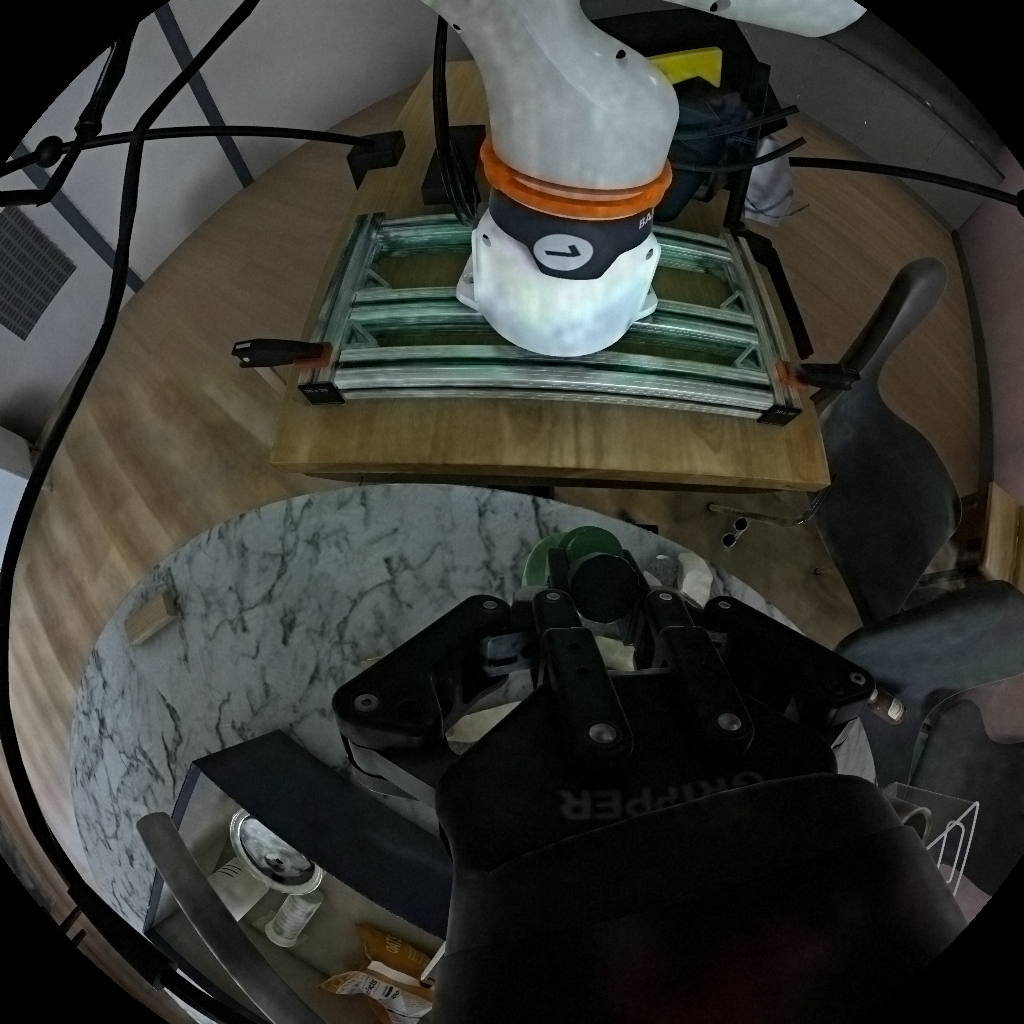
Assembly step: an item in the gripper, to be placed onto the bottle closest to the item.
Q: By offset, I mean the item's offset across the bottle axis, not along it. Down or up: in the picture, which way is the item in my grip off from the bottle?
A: down
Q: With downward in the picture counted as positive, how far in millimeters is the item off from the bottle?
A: +11 mm
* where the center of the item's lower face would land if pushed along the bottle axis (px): [593, 585]
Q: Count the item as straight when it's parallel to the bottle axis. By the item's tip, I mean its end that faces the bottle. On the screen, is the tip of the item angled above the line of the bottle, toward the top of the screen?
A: Yes
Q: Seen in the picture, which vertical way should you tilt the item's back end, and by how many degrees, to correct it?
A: Up, 10.3°
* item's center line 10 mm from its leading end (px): [602, 588]
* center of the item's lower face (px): [597, 584]
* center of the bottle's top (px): [596, 554]
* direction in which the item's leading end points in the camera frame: [0.02, 0.05, 1.00]
